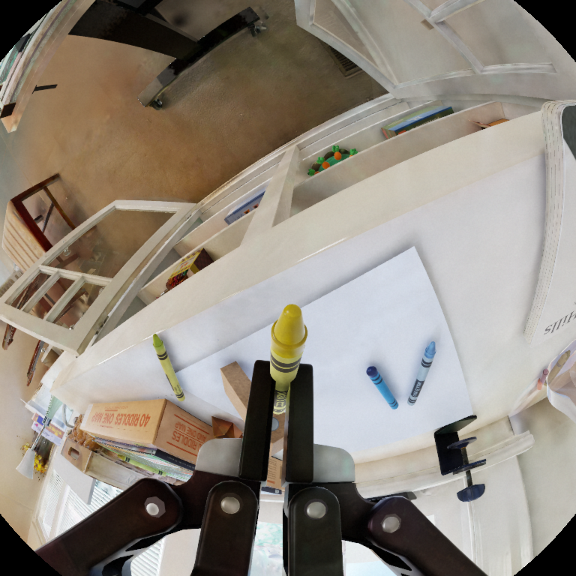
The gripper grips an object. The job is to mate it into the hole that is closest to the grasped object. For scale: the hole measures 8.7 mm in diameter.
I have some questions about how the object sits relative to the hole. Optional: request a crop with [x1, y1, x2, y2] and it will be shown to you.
[230, 340, 330, 440]
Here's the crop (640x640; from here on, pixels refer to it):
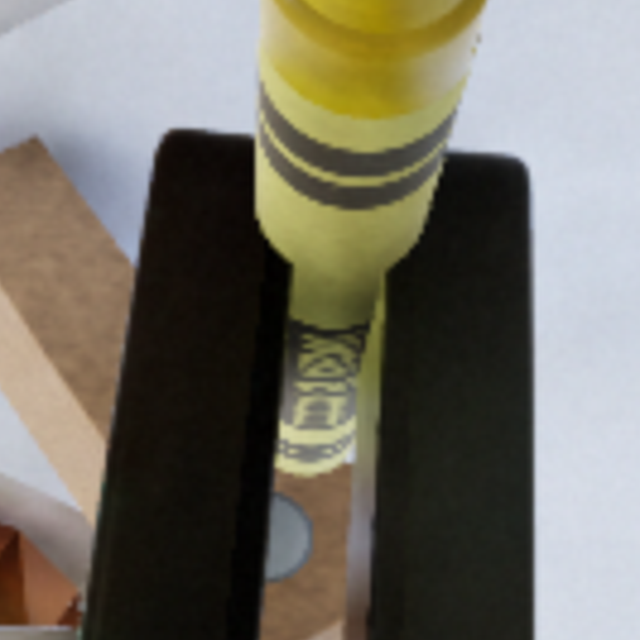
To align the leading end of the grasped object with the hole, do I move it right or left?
Left
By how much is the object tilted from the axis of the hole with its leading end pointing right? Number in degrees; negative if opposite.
0.4
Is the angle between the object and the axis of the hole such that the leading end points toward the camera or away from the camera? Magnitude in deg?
12.8 degrees away
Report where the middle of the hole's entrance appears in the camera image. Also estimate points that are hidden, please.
[260, 536]
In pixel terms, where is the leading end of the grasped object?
[305, 428]
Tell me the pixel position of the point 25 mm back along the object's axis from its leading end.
[317, 357]
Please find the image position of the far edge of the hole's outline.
[267, 495]
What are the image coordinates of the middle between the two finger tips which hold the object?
[333, 235]
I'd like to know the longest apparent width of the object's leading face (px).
102
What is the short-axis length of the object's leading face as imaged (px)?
95
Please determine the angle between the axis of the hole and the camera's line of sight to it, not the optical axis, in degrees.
20.0
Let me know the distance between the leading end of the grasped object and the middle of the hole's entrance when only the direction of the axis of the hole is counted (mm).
28
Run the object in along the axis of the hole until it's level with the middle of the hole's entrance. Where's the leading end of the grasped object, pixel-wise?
[286, 541]
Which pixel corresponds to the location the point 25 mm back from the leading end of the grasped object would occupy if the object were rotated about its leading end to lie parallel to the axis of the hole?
[330, 281]
